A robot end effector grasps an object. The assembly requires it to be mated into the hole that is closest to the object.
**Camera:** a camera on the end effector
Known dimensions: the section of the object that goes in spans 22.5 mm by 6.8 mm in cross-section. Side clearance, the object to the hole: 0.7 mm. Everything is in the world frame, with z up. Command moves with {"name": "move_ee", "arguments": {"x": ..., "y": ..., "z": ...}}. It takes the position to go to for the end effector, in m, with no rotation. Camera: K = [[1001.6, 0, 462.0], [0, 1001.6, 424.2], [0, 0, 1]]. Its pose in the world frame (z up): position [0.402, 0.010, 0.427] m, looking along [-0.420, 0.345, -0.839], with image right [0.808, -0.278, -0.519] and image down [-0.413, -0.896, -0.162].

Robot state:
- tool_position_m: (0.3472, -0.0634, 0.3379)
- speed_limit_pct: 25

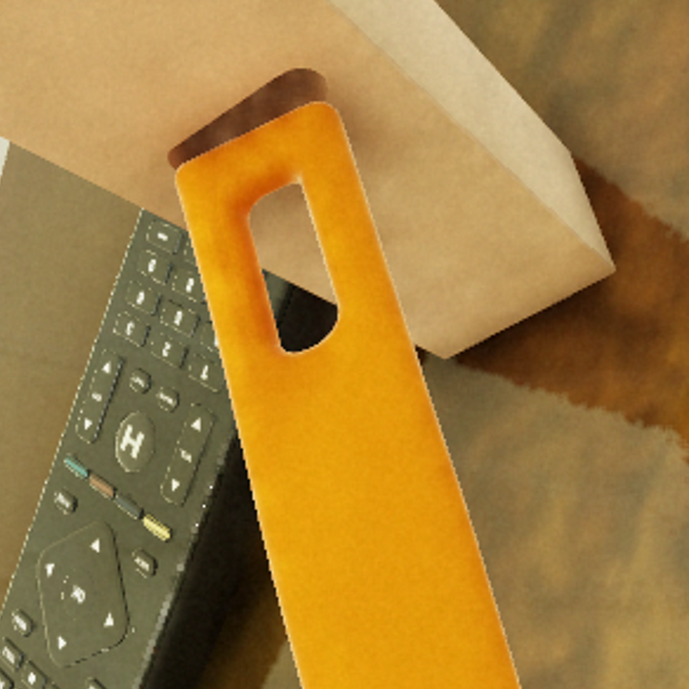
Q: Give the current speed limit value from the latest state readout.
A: 25%

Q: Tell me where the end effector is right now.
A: (0.3472, -0.0634, 0.3379)

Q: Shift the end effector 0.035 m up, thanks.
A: {"name": "move_ee", "arguments": {"x": 0.3472, "y": -0.0634, "z": 0.3729}}
